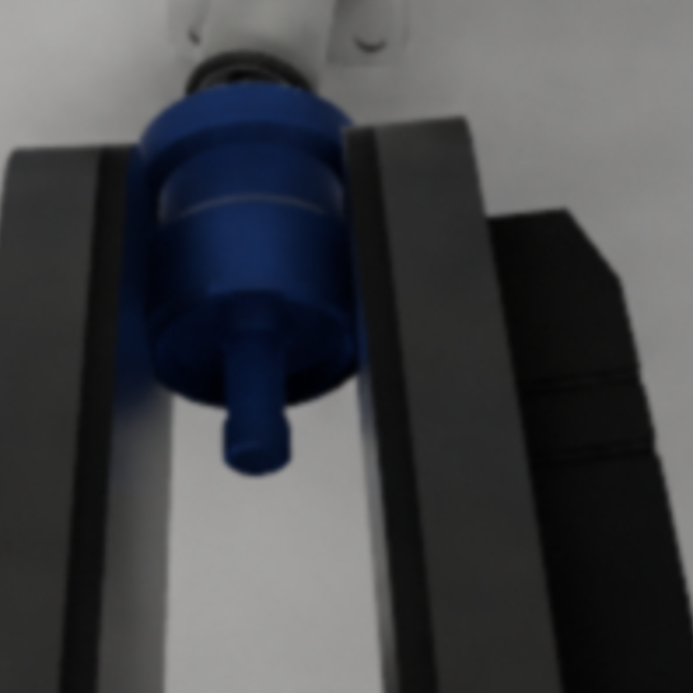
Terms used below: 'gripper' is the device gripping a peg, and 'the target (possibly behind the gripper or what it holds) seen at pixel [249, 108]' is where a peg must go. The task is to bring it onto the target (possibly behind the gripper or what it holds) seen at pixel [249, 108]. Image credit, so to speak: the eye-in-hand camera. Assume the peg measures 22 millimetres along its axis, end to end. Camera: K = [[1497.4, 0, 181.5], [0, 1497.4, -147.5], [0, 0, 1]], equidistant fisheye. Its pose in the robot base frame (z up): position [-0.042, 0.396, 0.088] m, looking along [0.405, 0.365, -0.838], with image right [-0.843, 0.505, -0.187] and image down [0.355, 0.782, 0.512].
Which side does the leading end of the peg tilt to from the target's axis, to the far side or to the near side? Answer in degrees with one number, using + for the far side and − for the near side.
-4

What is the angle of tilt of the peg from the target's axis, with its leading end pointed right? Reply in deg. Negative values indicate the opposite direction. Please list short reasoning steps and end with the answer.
Leading end at (250, 155)
20 mm back along its center line: (256, 429)
If it were straight, that would be at (191, 405)
The difference has a component of 69.0 px right
At about 18.78 px/mm, that's 69.0 / 18.78 = 3.7 mm
Its back end leans asin(3.7 / 20) = 11° that way, so its leading end points left
Answer: -11

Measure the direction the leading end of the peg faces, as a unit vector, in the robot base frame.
[0.10, -0.17, -0.98]

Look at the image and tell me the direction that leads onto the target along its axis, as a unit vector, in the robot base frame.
[0.00, 0.00, -1.00]

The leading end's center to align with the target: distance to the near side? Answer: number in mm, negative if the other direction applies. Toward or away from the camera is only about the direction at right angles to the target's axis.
1.5

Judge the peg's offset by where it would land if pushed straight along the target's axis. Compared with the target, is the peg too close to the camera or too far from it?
Too far

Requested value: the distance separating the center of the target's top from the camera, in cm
9.5 cm

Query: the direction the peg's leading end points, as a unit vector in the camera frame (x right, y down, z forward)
[0.01, -0.60, 0.80]

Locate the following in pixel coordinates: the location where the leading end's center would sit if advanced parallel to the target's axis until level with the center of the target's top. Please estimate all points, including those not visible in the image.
(256, 128)

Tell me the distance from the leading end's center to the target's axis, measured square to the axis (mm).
1.7 mm
